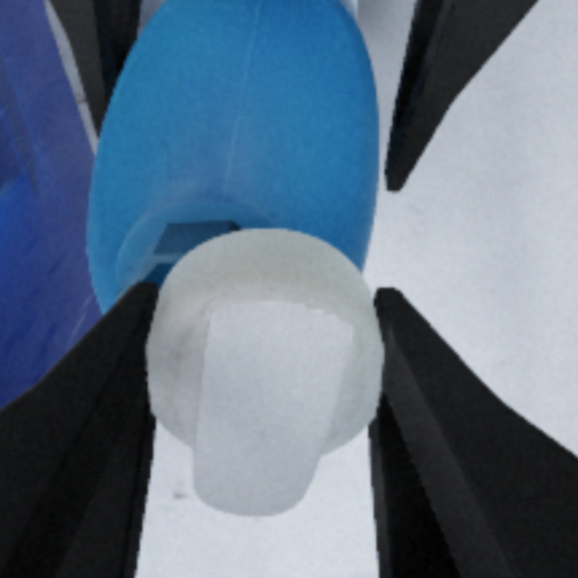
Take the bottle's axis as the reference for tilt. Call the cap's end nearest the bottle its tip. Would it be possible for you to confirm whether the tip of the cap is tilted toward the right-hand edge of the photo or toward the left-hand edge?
It is tilted toward the left-hand edge.
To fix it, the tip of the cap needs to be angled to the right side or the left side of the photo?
It needs to be angled to the right side.
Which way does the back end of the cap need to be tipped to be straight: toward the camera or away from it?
The back end needs to be tipped toward the camera.
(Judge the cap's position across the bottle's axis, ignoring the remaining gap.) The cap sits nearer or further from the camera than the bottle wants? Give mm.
Nearer, 4.9 mm.
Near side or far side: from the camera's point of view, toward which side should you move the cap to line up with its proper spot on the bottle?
Far side
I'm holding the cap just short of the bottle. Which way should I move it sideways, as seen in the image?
Left.
